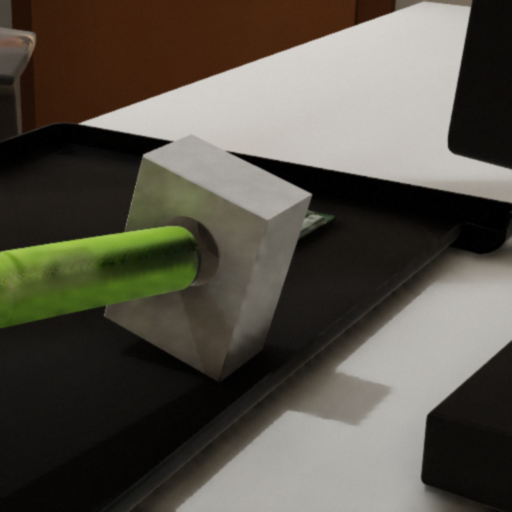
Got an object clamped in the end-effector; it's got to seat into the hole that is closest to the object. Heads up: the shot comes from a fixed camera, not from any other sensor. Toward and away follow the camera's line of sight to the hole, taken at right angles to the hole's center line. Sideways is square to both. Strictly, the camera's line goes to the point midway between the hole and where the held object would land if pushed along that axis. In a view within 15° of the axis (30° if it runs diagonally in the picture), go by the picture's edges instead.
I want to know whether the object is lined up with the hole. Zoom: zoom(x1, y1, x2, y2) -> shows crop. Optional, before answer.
zoom(30, 170, 290, 430)
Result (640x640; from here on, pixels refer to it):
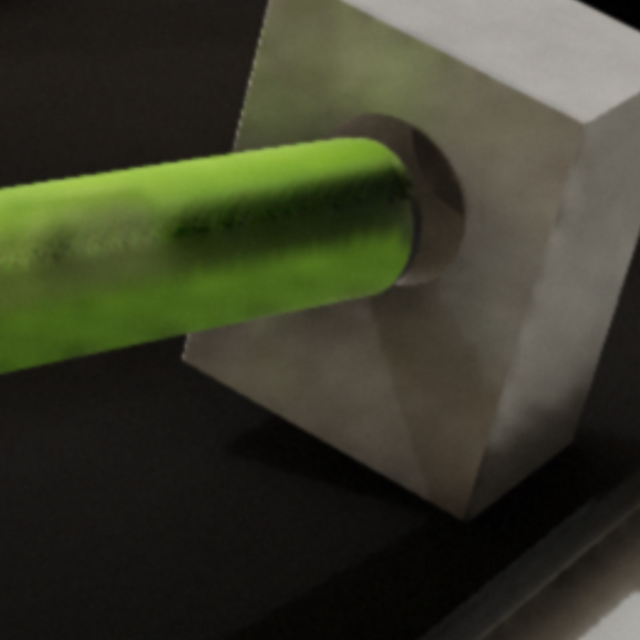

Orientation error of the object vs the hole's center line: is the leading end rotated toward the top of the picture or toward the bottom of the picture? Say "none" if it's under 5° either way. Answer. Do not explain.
Down

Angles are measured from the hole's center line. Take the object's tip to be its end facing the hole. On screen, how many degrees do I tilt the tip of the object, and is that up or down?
13°, up

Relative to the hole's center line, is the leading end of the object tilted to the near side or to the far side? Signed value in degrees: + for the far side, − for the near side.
-4

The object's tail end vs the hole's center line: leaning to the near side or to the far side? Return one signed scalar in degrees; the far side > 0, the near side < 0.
4

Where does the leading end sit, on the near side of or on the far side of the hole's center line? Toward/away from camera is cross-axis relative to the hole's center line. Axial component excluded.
Far side

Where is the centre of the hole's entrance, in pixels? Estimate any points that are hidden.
(388, 199)

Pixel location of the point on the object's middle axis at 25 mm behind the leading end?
(220, 240)

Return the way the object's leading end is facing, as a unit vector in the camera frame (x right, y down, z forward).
[0.63, -0.12, 0.77]

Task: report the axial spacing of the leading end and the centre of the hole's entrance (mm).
2.5

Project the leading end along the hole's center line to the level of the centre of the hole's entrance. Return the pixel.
(381, 207)

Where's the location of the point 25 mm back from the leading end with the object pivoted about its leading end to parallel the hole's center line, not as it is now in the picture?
(251, 281)

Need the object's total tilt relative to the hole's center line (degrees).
14
